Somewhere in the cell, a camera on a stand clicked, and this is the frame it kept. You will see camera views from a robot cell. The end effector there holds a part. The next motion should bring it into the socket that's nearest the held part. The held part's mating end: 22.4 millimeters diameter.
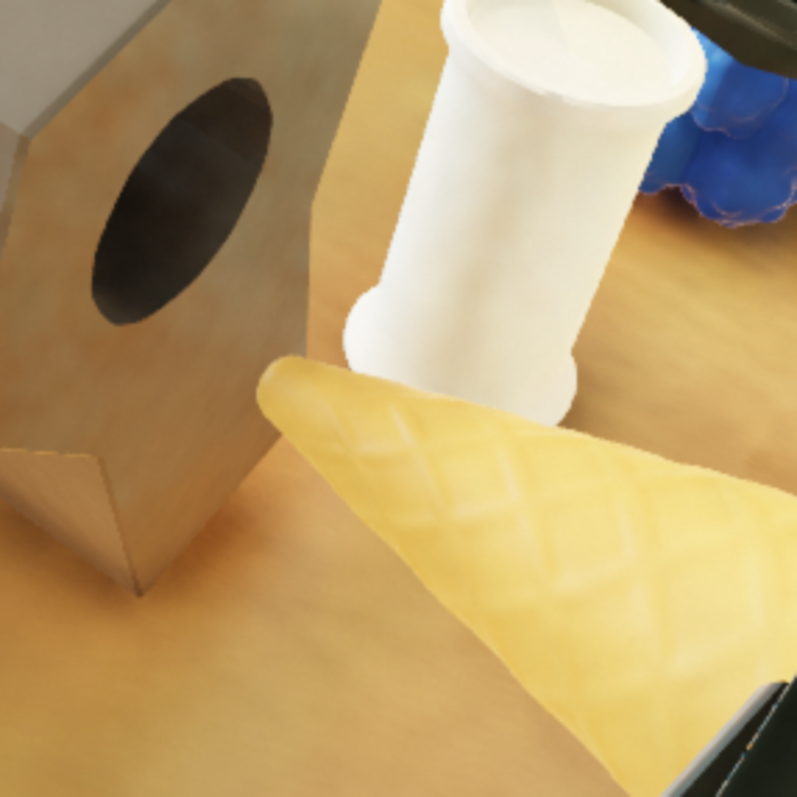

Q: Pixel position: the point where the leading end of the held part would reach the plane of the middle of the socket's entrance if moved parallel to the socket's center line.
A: (161, 307)

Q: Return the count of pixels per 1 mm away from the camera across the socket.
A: 5.0

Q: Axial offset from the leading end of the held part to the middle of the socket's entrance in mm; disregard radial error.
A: 11.5 mm

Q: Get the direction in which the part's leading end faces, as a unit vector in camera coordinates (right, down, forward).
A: [-0.78, -0.45, 0.44]

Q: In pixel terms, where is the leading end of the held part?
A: (267, 376)

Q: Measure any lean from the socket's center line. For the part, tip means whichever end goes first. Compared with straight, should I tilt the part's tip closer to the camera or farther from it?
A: Closer to the camera.

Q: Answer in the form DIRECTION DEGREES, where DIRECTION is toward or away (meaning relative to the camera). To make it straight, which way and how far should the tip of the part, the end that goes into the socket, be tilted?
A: toward 8

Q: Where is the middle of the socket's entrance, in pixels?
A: (185, 203)

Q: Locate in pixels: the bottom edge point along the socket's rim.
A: (107, 322)

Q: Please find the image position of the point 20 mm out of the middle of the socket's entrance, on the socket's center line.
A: (381, 328)

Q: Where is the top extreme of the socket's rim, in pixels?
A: (262, 84)

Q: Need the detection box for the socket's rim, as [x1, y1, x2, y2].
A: [91, 77, 271, 324]

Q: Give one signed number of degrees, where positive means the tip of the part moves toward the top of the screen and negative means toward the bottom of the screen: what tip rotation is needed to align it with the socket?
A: 2

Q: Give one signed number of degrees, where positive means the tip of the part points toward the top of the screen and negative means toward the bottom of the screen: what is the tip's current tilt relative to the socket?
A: -2

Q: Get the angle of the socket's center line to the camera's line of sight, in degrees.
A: 66 degrees

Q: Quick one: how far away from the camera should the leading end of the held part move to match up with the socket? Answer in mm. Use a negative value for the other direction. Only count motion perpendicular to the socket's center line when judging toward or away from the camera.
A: -7.8
